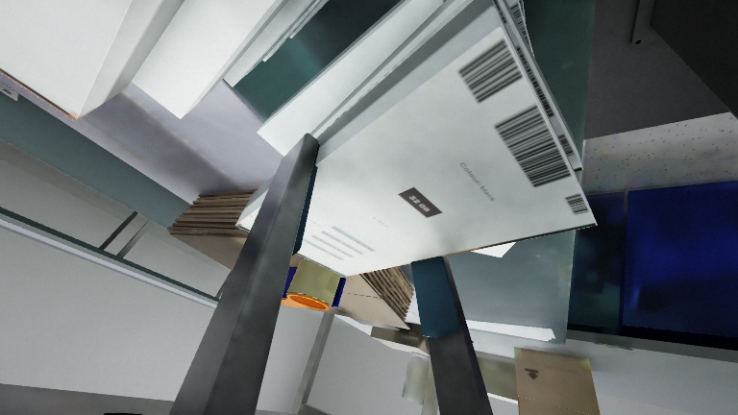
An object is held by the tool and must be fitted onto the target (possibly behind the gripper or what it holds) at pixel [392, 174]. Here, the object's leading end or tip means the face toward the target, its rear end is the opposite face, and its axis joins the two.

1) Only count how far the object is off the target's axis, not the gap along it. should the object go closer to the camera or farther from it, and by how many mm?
farther from the camera, 1.3 mm
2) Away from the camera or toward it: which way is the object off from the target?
toward
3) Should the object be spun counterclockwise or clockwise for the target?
Counterclockwise
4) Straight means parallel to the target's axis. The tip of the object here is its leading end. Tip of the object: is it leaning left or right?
Left.
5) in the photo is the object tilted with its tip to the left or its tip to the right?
left
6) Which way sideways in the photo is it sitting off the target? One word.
left
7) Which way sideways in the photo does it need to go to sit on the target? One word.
right
